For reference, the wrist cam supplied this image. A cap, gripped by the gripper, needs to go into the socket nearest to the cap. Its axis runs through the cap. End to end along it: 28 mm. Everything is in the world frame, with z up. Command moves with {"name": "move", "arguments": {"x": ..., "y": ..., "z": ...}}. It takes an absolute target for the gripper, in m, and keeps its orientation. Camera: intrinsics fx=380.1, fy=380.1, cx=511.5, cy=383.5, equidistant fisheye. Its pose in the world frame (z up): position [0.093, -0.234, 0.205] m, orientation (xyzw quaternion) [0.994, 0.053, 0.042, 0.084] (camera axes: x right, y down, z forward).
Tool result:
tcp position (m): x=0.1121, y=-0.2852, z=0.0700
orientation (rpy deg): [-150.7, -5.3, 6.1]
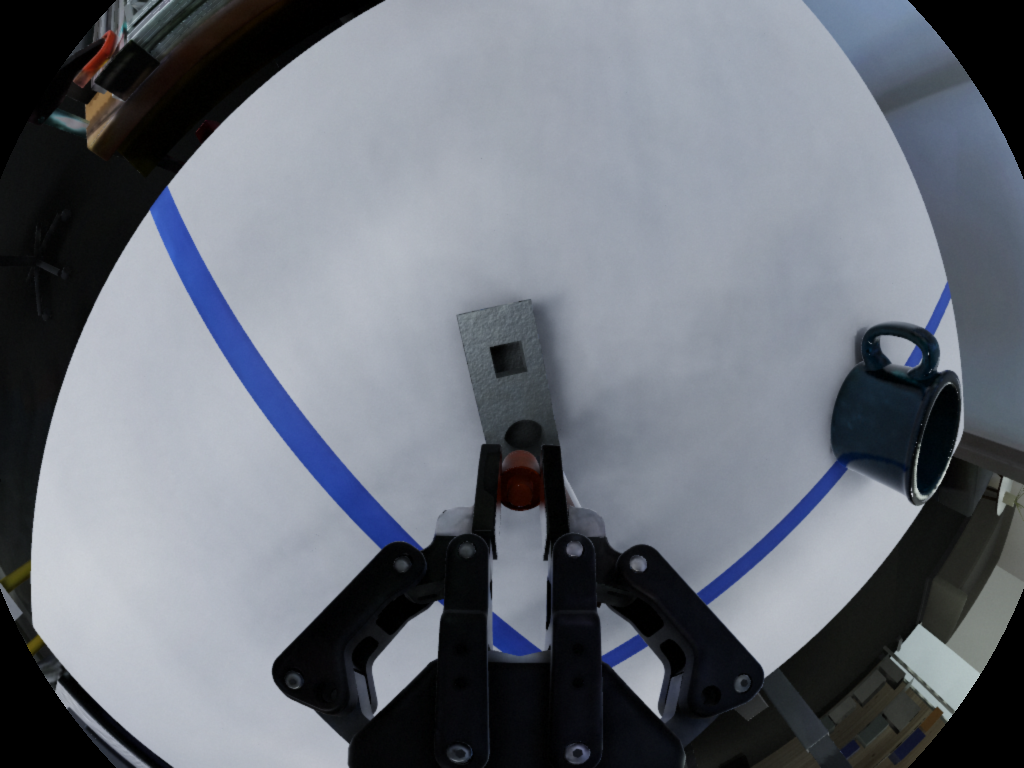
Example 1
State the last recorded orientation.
[-150.7, -5.3, 6.1]

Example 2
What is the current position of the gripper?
x=0.1121, y=-0.2852, z=0.0700

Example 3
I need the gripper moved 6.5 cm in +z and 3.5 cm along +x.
{"name": "move", "arguments": {"x": 0.1471, "y": -0.2852, "z": 0.1350}}
